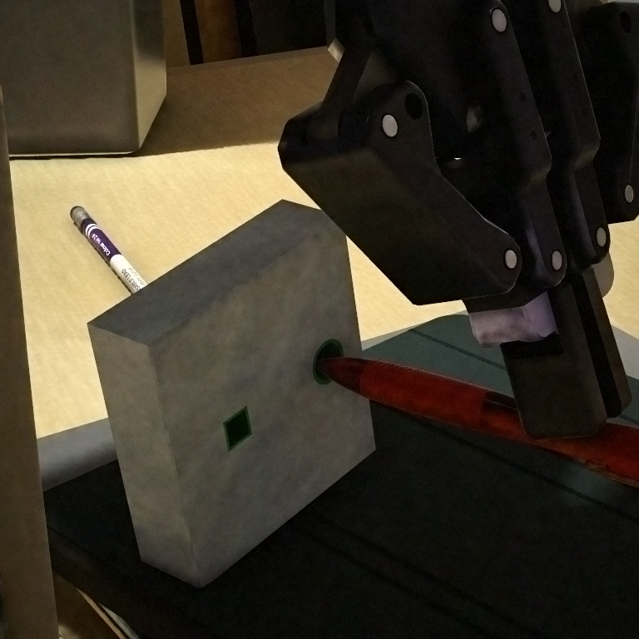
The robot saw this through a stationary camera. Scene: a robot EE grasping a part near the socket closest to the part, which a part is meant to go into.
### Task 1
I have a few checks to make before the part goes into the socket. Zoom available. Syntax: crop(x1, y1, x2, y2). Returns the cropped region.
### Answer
crop(240, 260, 430, 450)
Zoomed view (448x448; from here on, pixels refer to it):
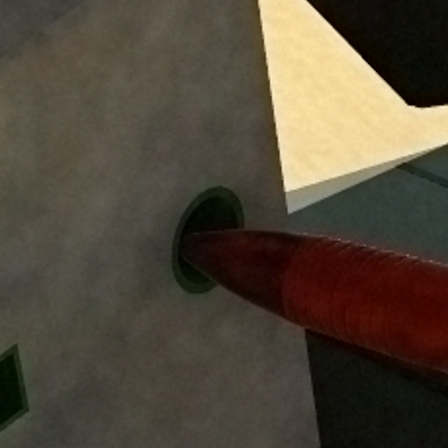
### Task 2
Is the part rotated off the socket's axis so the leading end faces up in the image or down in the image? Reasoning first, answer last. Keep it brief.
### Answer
Leading end at (185, 245)
30 mm back along its center line: (396, 304)
If it were straight, that would be at (386, 315)
The difference has a component of 13.7 px up in the image
At about 8.89 px/mm, that's 13.7 / 8.89 = 1.5 mm
Its tail end leans asin(1.5 / 30) = 3° that way, so its leading end points down in the image
So: down
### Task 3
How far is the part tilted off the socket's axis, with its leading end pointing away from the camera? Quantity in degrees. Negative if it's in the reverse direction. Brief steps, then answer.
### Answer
Leading end at (185, 245)
30 mm back along its center line: (396, 304)
If it were straight, that would be at (386, 315)
The difference has a component of 5.9 px farther from the camera
At about 5.0 px/mm, that's 5.9 / 5.0 = 1.2 mm
Its tail end leans asin(1.2 / 30) = 2° that way, so its leading end points closer to the camera
So: -2
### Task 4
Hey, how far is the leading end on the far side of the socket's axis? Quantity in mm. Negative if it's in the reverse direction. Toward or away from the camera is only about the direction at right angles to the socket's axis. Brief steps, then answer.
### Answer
Leading end at (185, 245), socket at (208, 240)
Gap along the axis ≈ 2.9 mm
Pushed straight in, it lands at (167, 239)
Its miss has a component of 38.6 px closer to the camera
Scale that way ≈ 5.12 px/mm
Offset = 38.6 / 5.12 = 7.5 mm
So: -7.5
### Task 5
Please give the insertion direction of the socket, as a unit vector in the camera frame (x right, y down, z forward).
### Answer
[-0.75, -0.25, 0.61]
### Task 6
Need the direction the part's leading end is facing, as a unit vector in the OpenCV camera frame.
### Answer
[-0.79, -0.21, 0.58]
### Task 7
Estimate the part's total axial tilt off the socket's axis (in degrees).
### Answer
4°
